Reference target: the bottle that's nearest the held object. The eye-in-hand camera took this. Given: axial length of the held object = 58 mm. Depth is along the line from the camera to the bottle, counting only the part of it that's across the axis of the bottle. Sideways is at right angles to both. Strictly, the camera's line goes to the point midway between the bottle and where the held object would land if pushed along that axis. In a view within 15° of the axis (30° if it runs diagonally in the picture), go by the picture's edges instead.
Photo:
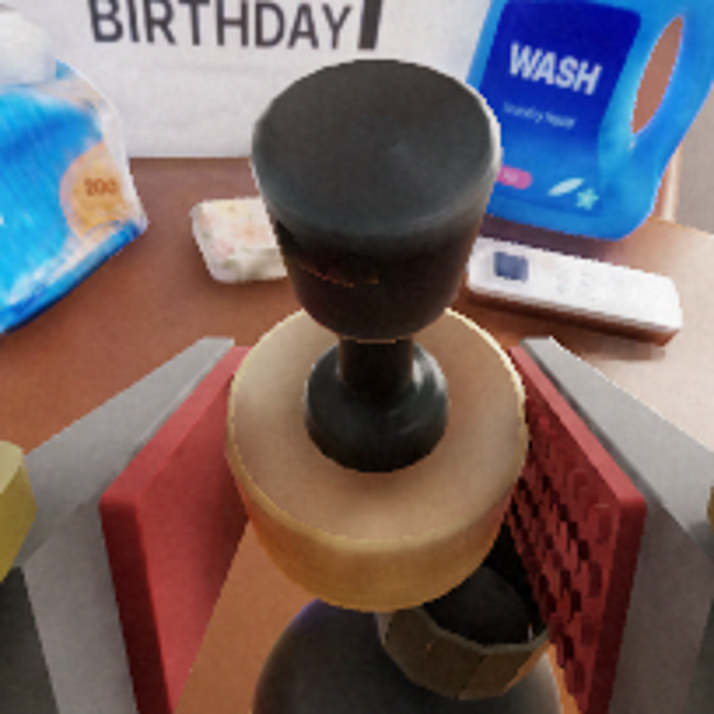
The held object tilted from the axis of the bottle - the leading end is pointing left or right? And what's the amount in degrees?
5 deg right

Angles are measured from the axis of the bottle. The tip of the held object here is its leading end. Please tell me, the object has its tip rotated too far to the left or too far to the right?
Too far to the right.

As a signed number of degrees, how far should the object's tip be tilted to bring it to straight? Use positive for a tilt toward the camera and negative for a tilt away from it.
+14°

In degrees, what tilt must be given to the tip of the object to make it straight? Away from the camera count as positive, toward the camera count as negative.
-14°

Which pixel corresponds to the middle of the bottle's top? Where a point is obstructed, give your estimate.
x=485, y=569

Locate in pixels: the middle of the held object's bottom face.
x=376, y=494

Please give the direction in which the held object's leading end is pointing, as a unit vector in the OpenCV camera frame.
[0.01, 0.40, 0.92]

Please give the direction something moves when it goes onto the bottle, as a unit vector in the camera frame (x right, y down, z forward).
[-0.16, 0.57, 0.81]

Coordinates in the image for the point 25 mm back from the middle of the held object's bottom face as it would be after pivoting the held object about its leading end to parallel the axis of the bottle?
x=409, y=364

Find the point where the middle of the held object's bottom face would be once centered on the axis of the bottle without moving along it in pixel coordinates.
x=513, y=515
